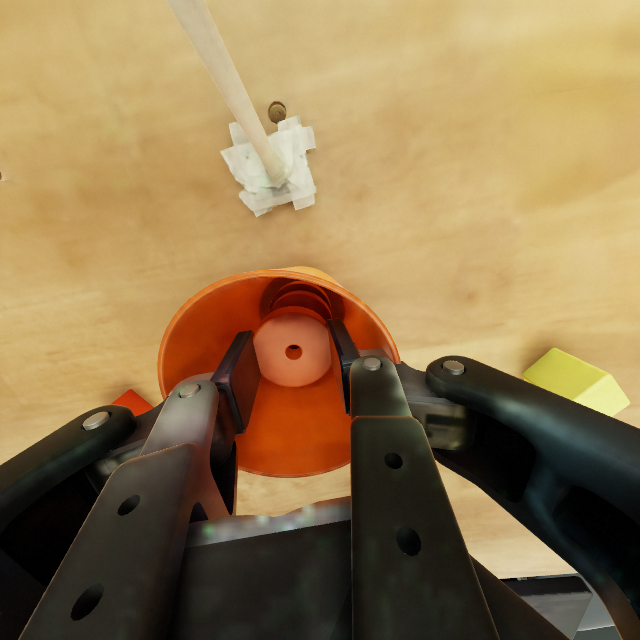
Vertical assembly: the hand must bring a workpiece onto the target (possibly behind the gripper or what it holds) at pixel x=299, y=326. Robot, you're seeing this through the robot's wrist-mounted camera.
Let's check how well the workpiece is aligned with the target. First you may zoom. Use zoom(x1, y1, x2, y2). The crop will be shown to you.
zoom(220, 260, 350, 390)
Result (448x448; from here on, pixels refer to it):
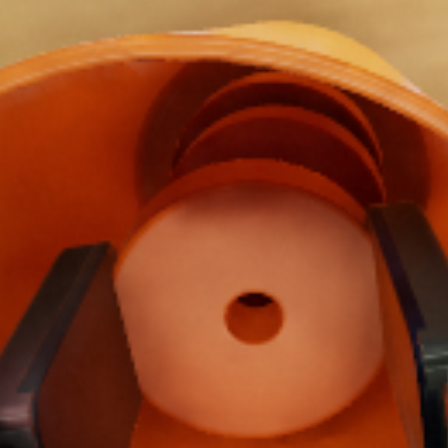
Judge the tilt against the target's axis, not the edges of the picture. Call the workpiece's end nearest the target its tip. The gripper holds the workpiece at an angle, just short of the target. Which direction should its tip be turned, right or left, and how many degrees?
Right, 6 degrees
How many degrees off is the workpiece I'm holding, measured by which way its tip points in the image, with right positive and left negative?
-6°
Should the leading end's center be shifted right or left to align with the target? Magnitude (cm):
right, 0.07 cm
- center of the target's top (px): (274, 229)
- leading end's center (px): (255, 284)
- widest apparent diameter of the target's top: 231 px
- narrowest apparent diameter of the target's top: 210 px
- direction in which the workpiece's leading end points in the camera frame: [-0.09, -0.36, 0.93]
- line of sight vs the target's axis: 22°
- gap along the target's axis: 2.04 cm
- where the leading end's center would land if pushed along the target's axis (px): (269, 229)
